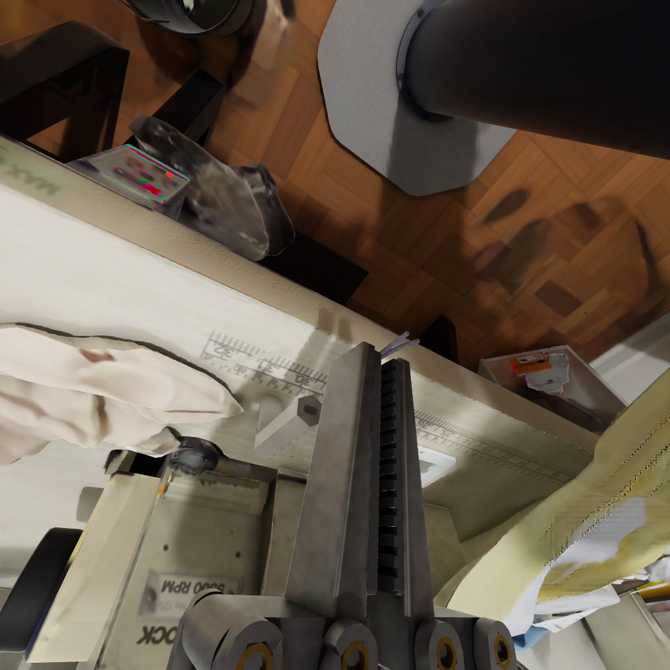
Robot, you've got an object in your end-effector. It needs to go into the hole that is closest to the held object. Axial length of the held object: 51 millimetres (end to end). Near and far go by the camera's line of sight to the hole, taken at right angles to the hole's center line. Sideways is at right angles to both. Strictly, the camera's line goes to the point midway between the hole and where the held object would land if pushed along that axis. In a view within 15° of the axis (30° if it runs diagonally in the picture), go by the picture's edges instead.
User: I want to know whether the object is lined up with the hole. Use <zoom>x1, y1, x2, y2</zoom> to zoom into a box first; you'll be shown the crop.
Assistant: <zoom>270, 370, 370, 470</zoom>
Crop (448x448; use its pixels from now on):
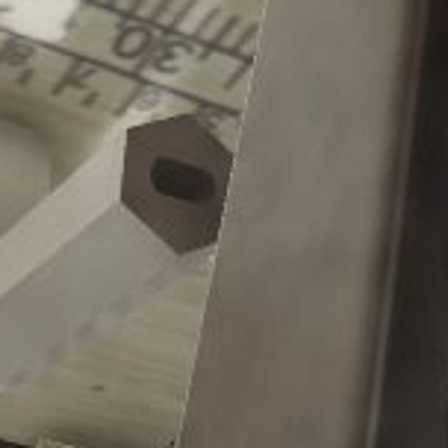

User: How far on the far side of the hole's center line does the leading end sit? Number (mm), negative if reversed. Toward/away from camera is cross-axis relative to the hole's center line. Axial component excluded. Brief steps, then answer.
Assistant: Leading end at (246, 136), hole at (183, 181)
Gap along the axis ≈ 14.7 mm
Pushed straight in, it lands at (170, 195)
Its miss has a component of 19.0 px towards the camera
Scale that way ≈ 8.21 px/mm
Offset = 19.0 / 8.21 = 2.3 mm
Answer: -2.3
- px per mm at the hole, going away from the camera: 8.1
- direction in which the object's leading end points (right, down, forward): [-0.54, 0.54, 0.64]
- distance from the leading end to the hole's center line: 2.3 mm
